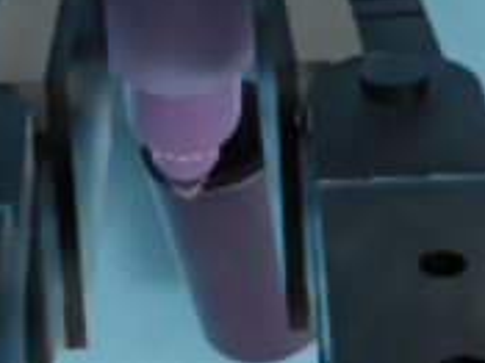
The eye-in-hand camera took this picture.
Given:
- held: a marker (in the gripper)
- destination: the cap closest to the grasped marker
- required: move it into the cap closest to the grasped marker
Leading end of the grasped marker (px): (187, 192)
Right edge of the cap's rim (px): (266, 114)
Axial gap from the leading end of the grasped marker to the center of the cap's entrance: 0.8 mm
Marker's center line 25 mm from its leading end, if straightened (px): (135, 28)
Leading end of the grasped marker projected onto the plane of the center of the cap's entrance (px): (189, 197)

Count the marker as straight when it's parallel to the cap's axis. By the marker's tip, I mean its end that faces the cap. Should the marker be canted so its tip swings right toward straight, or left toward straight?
Right

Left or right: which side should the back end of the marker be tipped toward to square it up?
Left

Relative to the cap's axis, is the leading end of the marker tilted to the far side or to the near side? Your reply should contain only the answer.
Far side

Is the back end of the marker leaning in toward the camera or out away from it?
toward

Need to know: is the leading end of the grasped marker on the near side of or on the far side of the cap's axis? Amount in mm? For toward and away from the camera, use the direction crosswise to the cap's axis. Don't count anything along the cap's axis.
Near side, 8.3 mm

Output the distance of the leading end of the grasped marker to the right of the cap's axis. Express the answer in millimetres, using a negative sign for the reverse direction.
-4.9

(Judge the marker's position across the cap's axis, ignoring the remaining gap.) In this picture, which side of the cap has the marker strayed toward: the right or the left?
It has strayed toward the left.
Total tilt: 12 degrees
